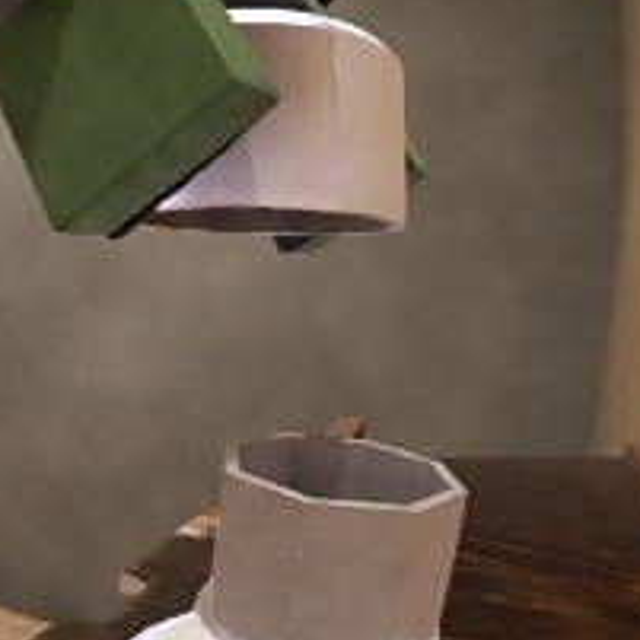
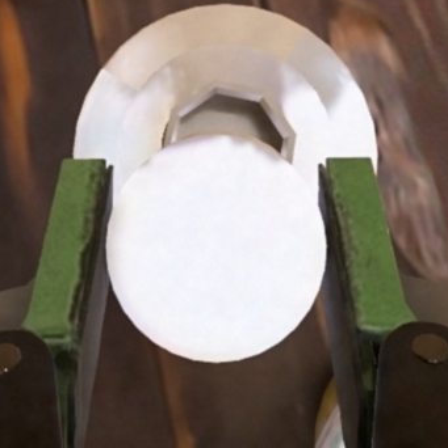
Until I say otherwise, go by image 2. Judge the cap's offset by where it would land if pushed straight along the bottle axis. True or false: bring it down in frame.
False

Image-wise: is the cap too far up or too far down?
Too far down

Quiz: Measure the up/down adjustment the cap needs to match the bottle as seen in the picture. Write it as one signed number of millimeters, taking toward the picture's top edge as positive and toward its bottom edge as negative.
+14 mm

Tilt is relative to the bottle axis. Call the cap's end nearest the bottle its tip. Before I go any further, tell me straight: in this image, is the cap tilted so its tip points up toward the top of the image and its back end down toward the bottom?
Yes

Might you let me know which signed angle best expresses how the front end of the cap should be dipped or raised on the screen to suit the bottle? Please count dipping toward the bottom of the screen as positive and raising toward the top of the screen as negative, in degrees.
+4°

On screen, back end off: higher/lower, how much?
Lower, 4°

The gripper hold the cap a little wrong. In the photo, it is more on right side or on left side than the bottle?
Left side
